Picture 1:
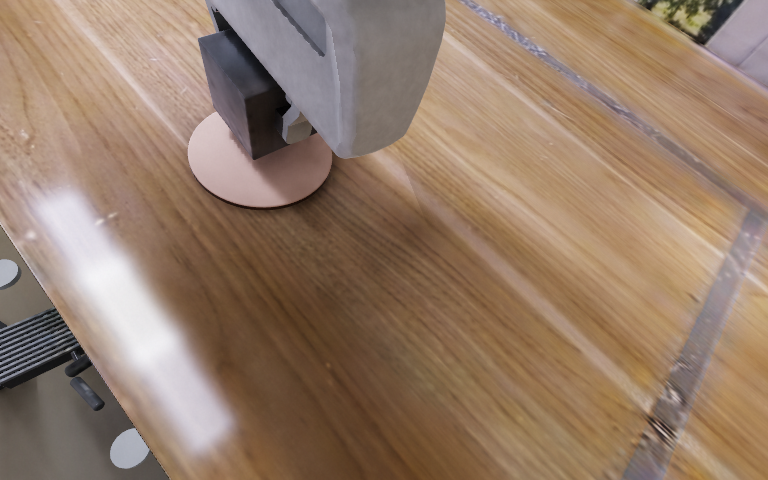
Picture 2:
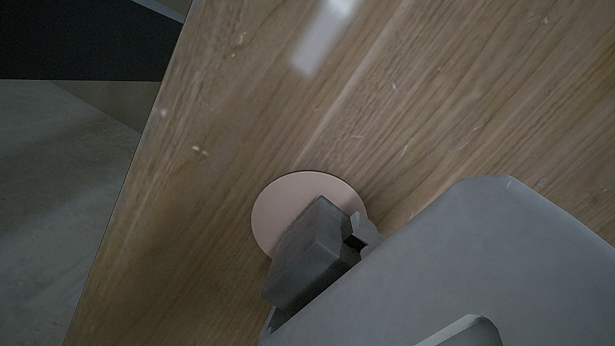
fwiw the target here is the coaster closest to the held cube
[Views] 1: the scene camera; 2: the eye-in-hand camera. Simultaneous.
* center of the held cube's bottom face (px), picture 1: (269, 119)
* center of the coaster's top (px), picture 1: (263, 149)
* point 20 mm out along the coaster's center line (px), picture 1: (261, 129)
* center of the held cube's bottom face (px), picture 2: (327, 238)
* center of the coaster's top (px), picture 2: (308, 226)
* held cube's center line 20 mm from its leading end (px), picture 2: (326, 256)
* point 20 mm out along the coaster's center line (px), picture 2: (308, 241)
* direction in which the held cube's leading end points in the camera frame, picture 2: [0.10, -0.36, 0.93]
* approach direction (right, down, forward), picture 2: [0.04, -0.36, 0.93]
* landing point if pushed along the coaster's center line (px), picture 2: (326, 226)
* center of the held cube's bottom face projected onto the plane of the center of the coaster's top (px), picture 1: (270, 135)

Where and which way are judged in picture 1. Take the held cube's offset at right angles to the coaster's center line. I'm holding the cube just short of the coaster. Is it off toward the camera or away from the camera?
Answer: It's off away from the camera.

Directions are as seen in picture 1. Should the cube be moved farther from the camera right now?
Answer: No

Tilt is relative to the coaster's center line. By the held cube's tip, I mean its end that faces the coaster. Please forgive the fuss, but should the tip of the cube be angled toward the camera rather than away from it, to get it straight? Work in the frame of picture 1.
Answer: Yes

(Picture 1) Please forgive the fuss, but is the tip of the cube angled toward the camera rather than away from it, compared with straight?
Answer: No

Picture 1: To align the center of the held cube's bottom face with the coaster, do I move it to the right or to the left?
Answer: left

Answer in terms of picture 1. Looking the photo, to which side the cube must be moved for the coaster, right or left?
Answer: Left

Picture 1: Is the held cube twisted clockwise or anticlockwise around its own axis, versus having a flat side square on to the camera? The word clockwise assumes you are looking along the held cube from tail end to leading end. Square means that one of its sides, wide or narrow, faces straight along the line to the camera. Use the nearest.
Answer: anticlockwise
